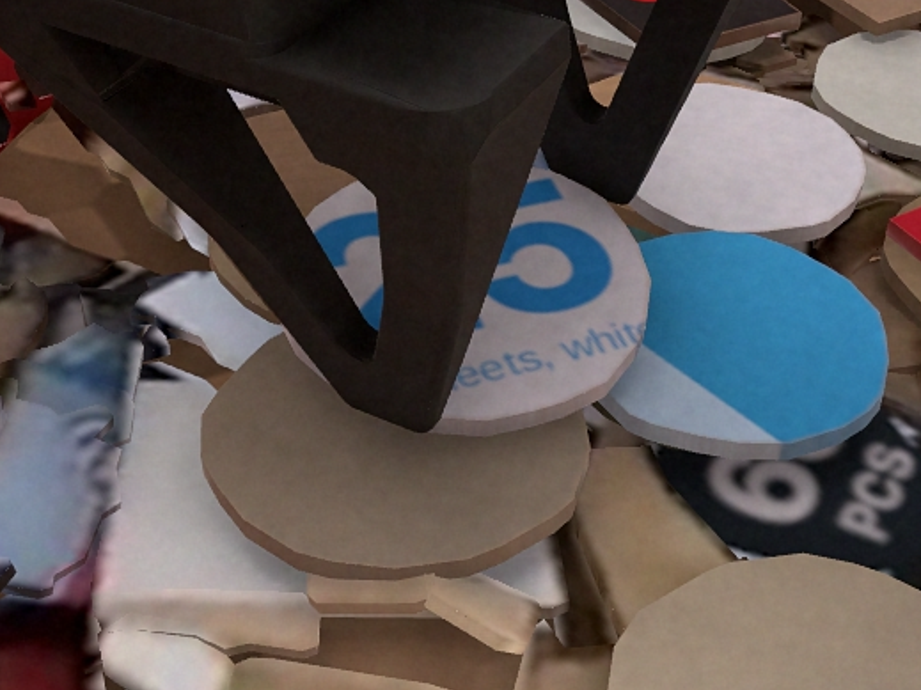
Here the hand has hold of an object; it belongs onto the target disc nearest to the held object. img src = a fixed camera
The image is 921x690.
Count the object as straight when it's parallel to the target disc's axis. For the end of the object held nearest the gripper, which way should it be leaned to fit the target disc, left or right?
left
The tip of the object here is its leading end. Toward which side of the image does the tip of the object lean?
Left
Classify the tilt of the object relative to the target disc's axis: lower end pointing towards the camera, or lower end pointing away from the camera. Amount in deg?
Away, 7°
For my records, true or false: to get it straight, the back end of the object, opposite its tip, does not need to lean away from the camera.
False
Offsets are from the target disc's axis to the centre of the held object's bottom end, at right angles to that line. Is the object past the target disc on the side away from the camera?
Yes
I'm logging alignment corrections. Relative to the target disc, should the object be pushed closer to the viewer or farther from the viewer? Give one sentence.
It should be pushed closer to the viewer.
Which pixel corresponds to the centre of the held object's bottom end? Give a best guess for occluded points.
[472, 291]
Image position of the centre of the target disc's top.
[402, 422]
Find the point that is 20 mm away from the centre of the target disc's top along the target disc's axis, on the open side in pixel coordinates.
[398, 316]
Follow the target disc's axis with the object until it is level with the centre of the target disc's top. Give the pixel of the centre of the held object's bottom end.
[471, 312]
